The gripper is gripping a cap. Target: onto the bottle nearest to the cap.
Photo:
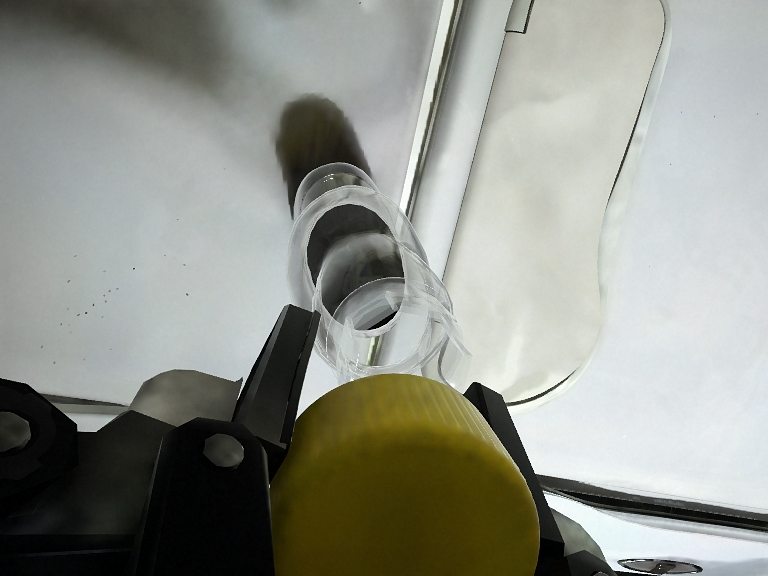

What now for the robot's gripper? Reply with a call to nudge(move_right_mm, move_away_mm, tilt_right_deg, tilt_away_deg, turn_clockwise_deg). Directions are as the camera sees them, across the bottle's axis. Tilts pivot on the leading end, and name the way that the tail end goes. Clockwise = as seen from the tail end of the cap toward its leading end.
nudge(9.3, -3.0, 0, 0, 0)
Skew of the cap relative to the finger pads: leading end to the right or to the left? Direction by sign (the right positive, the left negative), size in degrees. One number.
1
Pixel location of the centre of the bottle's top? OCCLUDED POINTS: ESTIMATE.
(406, 370)
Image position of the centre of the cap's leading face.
(388, 480)
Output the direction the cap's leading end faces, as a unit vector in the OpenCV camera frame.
[-0.13, -0.20, 0.97]
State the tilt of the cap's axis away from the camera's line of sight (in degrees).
34°
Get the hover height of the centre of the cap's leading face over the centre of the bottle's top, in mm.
30.5 mm
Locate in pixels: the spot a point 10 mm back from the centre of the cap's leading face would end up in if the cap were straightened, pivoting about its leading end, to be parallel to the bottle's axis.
(398, 525)
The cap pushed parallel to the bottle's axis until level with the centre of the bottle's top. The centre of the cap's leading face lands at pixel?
(368, 396)
